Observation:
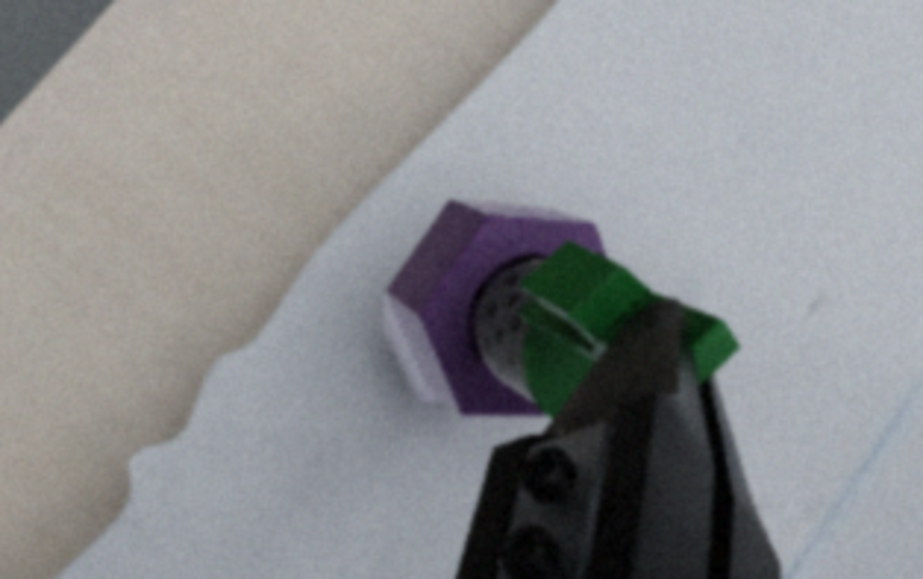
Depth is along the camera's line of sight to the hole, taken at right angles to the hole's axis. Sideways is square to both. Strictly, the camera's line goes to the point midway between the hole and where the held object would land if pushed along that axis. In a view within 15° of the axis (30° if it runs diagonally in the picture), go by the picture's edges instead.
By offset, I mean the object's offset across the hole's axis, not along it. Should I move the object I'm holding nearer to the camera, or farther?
I should move it farther.
